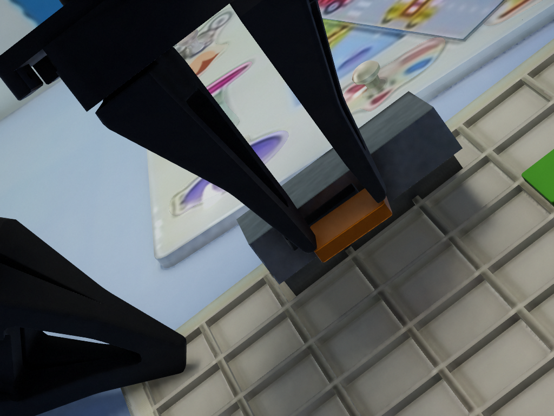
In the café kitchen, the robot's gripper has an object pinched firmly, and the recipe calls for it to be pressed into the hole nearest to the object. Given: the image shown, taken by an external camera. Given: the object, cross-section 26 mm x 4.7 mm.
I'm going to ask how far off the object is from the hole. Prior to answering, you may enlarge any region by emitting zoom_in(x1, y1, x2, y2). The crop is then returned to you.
zoom_in(250, 90, 480, 320)
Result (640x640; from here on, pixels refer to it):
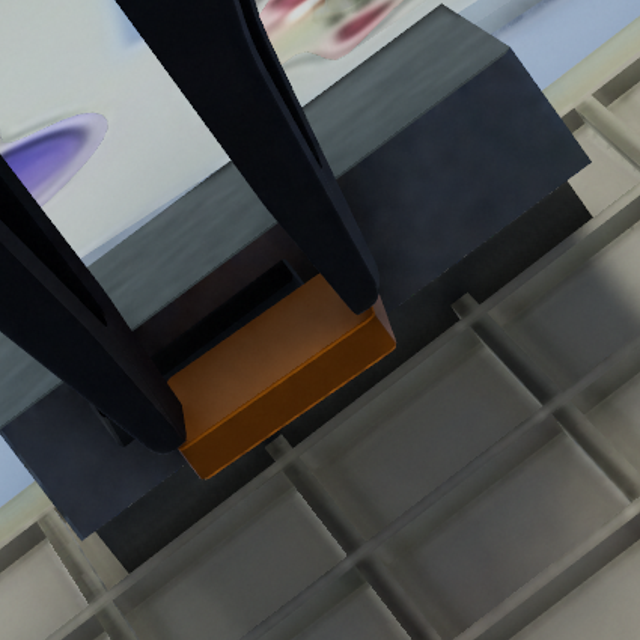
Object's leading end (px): (270, 331)
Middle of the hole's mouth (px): (203, 353)
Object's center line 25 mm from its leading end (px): (287, 396)
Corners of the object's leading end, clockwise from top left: (164, 380), (352, 249), (375, 281), (188, 412)
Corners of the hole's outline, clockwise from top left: (87, 403), (284, 257), (318, 303), (122, 449)
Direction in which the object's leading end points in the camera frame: [-0.03, -0.28, 0.96]
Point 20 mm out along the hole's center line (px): (230, 389)
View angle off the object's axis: 17°

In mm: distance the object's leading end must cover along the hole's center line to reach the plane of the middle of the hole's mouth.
Can't tell exactly from nearly end-on: about 0 to 23 mm. A look from the side would settle it.
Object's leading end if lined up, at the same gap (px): (209, 361)
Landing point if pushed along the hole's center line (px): (263, 323)
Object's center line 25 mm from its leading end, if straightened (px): (308, 376)

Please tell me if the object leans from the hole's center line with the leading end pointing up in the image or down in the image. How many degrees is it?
Up, 5°

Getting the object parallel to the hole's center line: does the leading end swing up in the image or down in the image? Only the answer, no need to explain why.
Down

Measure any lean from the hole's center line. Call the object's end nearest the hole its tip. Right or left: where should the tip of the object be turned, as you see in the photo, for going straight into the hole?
left

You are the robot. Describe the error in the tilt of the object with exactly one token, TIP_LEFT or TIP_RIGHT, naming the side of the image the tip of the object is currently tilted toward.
TIP_RIGHT

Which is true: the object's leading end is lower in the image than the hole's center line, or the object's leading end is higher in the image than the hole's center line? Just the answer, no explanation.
Higher

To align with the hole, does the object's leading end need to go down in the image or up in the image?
Down
